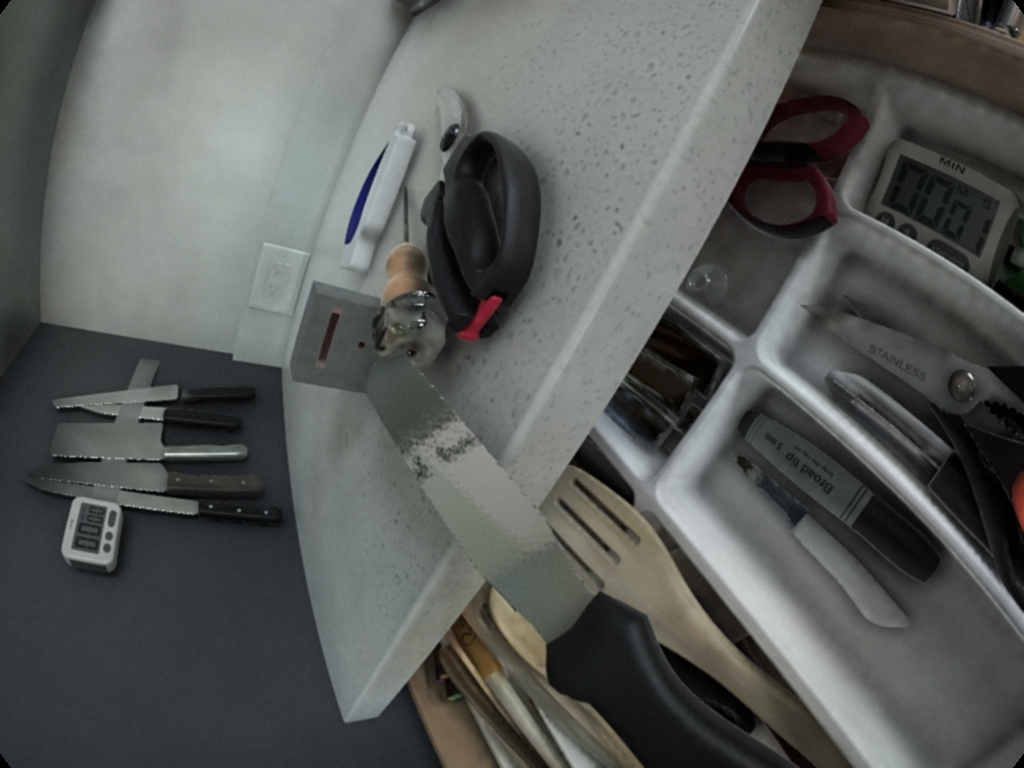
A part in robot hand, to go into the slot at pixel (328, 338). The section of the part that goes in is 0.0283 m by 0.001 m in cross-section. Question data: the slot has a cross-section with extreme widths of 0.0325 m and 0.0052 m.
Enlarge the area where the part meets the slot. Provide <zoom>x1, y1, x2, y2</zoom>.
<zoom>260, 230, 580, 550</zoom>
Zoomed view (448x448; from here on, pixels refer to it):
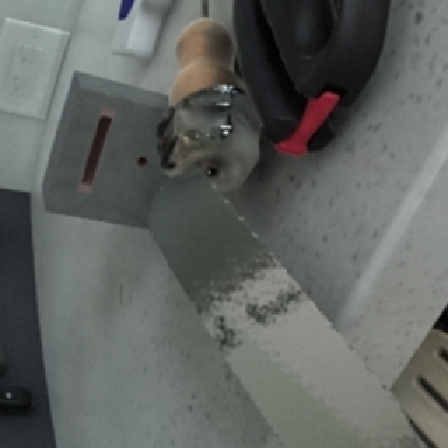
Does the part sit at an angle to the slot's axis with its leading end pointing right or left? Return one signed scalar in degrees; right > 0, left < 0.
-4
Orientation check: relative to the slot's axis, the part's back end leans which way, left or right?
right
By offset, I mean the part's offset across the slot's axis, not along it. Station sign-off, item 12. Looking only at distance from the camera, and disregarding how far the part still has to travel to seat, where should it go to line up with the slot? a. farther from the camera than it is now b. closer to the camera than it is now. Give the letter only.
a
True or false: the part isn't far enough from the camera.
True
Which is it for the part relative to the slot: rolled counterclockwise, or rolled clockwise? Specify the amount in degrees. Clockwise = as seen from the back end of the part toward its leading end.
18 degrees clockwise
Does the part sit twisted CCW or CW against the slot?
It sits twisted 18° CW.
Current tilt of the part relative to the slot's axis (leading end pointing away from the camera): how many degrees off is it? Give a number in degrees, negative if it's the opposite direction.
-7
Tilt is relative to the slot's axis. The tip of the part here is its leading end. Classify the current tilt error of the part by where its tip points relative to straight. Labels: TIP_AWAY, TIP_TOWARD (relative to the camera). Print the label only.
TIP_TOWARD
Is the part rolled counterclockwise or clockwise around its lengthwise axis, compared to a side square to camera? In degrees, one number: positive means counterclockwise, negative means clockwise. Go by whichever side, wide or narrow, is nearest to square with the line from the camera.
23
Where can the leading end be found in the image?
(163, 184)
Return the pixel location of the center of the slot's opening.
(95, 151)
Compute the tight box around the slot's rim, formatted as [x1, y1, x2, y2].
[80, 115, 112, 186]
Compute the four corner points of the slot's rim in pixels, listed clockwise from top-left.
(101, 115), (112, 117), (91, 186), (80, 183)
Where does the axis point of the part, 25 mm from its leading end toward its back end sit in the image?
(190, 223)
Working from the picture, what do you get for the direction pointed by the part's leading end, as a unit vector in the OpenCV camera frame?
[-0.56, -0.53, 0.63]
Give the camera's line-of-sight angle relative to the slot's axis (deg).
24
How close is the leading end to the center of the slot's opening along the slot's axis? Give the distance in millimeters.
59.5 mm
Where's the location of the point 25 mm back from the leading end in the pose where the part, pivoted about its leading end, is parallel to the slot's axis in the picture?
(182, 218)
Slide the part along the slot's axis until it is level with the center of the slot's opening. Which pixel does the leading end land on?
(132, 126)
